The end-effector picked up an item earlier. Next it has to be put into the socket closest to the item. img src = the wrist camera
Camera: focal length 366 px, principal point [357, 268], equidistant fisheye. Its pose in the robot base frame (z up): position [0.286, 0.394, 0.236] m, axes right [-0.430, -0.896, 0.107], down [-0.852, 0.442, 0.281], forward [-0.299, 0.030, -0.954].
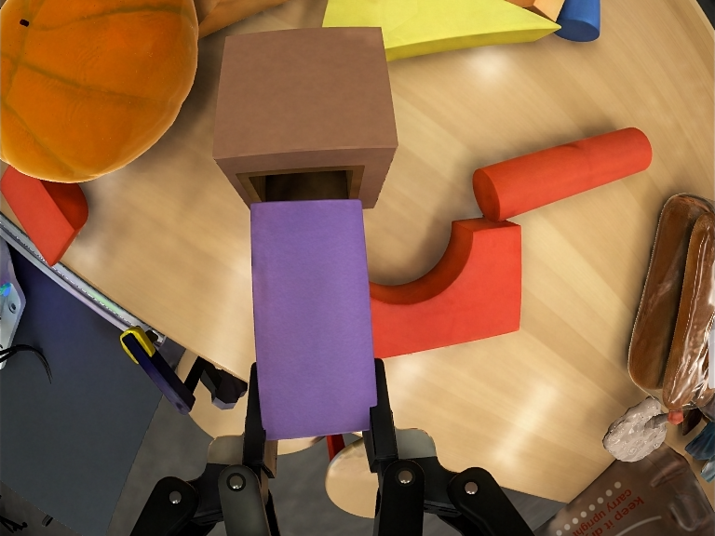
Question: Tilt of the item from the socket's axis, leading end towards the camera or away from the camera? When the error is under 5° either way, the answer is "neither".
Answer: neither

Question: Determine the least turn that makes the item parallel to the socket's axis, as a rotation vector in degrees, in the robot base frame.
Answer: [0, -1, 0]

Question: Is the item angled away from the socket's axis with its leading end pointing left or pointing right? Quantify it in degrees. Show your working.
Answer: Leading end at [304, 216]
50 mm back along its center line: [312, 353]
If it were straight, that would be at [312, 353]
The difference has a component of 0.8 px right
At about 2.81 px/mm, that's 0.8 / 2.81 = 0.3 mm
Its back end leans asin(0.3 / 50) = 0° that way
Final answer: 0°

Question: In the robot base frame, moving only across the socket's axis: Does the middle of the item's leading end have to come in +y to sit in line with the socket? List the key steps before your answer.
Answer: Move right ≈ 0.4 mm, along [-0.42, -0.91, -0.04]
Move away from the camera ≈ 7.1 mm, along [-0.36, 0.21, -0.91]
y: 0.4 × -0.91 + 7.1 × 0.21 = 1.1 mm
Final answer: yes

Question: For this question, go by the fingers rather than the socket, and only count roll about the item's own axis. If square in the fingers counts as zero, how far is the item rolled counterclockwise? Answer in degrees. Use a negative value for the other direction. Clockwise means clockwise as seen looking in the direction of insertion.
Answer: -6

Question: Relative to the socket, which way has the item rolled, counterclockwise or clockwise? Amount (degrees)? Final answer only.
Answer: 7° clockwise

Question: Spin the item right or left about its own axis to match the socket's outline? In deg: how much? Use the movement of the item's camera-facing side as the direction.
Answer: 7° left

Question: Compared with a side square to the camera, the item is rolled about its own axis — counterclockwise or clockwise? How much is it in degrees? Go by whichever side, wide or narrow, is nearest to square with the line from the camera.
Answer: 3° clockwise

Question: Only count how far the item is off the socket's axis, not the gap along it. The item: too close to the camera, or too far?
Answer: Too close

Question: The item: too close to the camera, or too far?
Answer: Too close
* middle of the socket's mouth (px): [304, 191]
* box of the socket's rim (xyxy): [247, 169, 353, 209]
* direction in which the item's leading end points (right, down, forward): [-0.08, -0.99, 0.15]
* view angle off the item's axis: 73°
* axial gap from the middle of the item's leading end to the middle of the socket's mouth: 12.6 mm
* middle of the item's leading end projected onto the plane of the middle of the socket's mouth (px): [302, 185]
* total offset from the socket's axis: 7.1 mm
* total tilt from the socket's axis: 1°
